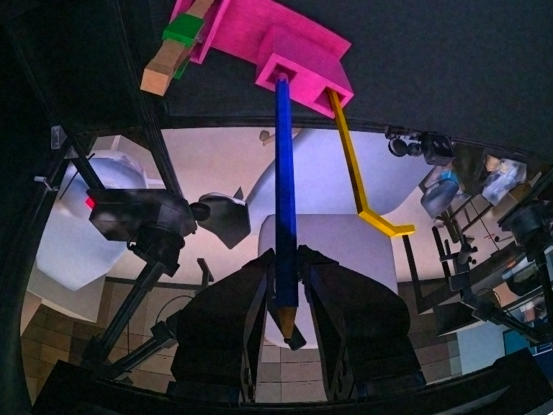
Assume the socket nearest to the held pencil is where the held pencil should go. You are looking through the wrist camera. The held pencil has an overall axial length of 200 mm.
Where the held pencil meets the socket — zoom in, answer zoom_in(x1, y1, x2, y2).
zoom_in(210, 30, 310, 130)
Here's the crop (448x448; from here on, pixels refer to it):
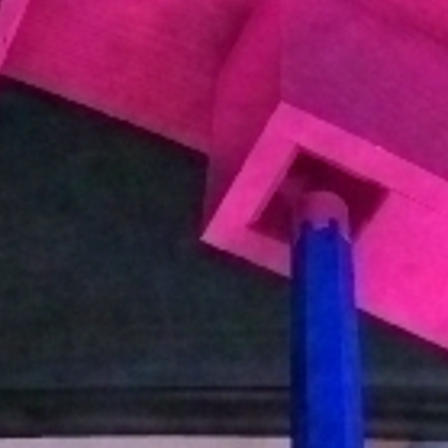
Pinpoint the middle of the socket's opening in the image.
(318, 207)
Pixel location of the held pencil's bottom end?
(320, 210)
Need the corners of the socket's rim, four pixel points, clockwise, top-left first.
(296, 146), (389, 190), (338, 266), (248, 226)
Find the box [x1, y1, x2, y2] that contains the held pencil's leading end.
[293, 187, 347, 232]
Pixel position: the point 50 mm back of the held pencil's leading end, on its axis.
(325, 380)
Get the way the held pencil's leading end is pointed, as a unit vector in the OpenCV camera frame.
[0.00, -0.88, 0.48]
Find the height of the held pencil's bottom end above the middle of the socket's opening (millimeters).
1.2 mm
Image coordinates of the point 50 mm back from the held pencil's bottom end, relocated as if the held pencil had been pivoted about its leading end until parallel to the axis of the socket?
(328, 359)
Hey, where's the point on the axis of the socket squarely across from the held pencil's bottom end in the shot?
(318, 210)
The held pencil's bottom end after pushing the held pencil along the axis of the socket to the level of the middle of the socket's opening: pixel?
(320, 207)
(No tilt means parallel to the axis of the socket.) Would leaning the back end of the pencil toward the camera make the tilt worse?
No
